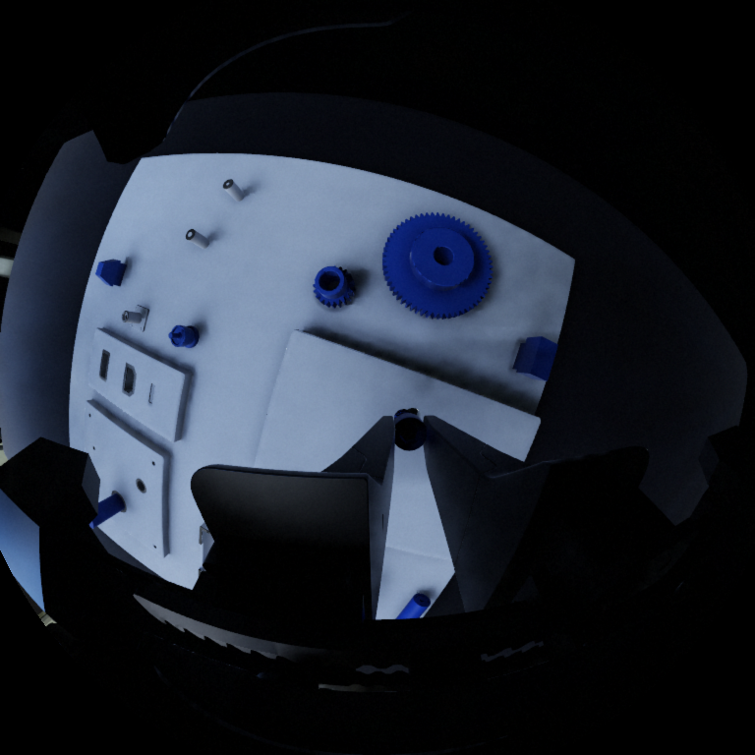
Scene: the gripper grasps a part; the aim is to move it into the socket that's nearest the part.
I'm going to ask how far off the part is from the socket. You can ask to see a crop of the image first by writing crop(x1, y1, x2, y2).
crop(360, 340, 460, 440)
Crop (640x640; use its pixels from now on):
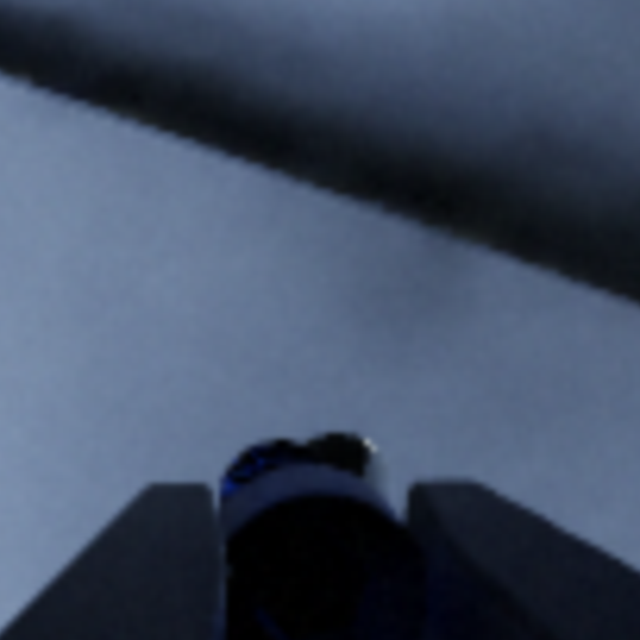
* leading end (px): [276, 494]
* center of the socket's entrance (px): [336, 488]
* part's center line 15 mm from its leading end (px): [297, 545]
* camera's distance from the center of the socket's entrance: 15.0 cm
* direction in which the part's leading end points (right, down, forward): [0.00, -0.08, 1.00]
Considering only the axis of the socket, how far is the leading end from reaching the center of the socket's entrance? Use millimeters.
Can't tell exactly when looking along the axis: probably 9 to 25 mm. A side view would help.
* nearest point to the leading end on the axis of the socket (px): [363, 539]
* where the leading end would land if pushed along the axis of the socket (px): [259, 447]
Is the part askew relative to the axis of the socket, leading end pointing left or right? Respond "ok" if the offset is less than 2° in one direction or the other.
ok
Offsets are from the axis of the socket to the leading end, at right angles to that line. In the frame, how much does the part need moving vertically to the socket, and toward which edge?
3.4 mm, toward the bottom edge
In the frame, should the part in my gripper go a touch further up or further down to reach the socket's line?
down
